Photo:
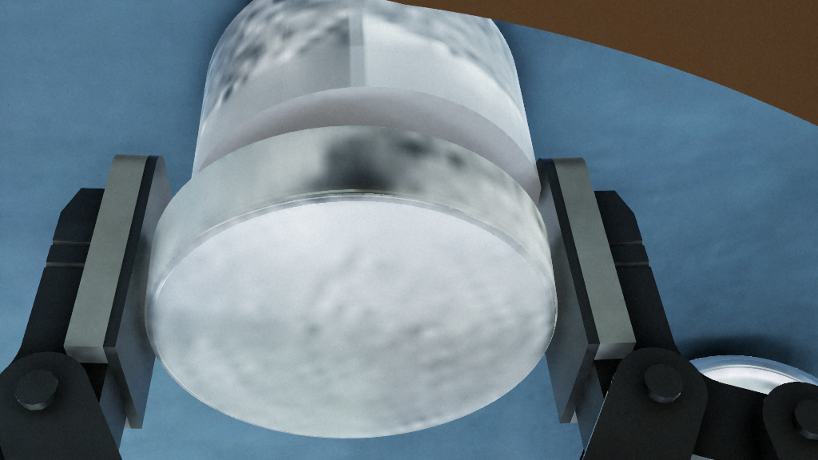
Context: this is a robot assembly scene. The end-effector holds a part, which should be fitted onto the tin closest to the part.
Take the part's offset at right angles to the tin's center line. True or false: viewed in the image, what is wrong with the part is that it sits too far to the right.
False
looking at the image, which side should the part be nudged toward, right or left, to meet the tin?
right
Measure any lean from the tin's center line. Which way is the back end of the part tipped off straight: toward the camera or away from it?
The back end is tipped away from the camera.
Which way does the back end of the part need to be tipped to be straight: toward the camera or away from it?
The back end needs to be tipped toward the camera.
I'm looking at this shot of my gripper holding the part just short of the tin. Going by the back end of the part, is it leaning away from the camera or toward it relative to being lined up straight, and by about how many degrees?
Away from the camera, 3°
